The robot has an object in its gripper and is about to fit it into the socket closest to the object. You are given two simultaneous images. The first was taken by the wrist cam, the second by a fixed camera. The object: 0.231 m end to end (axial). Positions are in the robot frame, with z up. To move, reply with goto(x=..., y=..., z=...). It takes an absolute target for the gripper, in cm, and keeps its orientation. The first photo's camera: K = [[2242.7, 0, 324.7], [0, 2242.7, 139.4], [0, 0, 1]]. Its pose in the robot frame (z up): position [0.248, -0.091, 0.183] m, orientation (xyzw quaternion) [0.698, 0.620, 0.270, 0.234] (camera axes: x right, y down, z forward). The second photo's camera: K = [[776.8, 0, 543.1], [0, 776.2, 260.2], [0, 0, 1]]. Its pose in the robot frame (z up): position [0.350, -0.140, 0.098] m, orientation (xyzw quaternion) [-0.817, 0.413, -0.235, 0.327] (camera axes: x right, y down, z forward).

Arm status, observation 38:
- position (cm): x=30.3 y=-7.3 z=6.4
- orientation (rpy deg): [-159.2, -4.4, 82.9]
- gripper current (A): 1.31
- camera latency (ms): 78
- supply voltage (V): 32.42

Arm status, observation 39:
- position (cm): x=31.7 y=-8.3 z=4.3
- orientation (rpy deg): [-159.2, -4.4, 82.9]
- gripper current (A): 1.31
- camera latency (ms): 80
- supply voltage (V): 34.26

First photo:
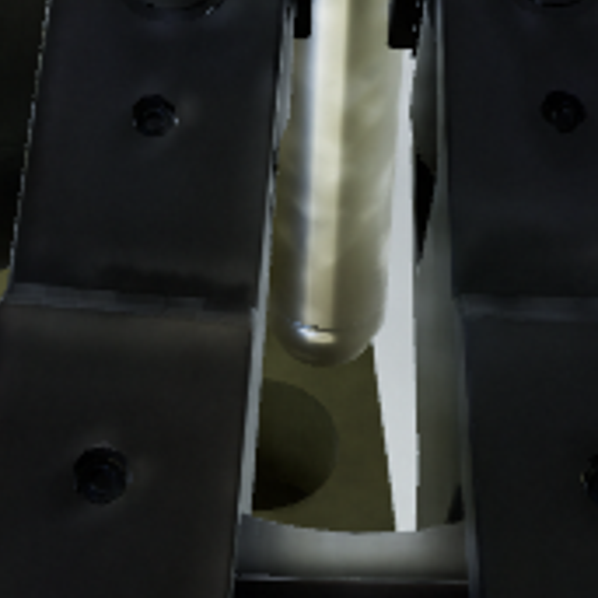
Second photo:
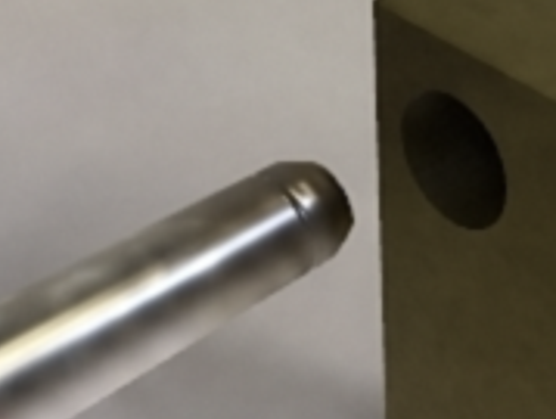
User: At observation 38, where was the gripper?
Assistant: x=30.3 y=-7.3 z=6.4
